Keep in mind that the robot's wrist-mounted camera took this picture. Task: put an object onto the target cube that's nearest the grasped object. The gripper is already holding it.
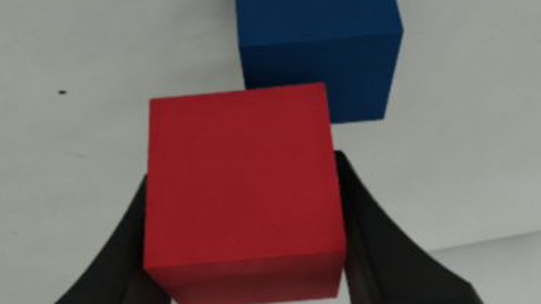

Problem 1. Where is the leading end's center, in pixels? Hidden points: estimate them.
x=244, y=132
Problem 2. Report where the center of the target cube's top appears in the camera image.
x=319, y=88
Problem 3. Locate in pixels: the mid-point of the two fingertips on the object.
x=249, y=191
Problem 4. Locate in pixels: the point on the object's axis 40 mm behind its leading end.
x=251, y=252
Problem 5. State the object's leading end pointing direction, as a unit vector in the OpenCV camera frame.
[-0.07, -0.89, 0.46]
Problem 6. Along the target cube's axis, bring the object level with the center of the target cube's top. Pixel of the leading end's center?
x=242, y=92
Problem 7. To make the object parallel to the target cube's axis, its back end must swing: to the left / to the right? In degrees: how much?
right, 0.4 degrees
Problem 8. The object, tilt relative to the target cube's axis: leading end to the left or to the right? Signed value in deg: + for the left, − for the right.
-0.4
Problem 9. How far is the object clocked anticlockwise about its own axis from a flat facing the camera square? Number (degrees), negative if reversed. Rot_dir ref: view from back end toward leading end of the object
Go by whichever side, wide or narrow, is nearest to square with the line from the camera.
4.0
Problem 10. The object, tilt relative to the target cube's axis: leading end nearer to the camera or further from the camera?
nearer
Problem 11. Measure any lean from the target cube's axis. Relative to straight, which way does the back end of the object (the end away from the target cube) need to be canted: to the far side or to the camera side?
Camera side
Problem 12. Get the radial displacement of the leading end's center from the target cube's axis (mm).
26.0 mm
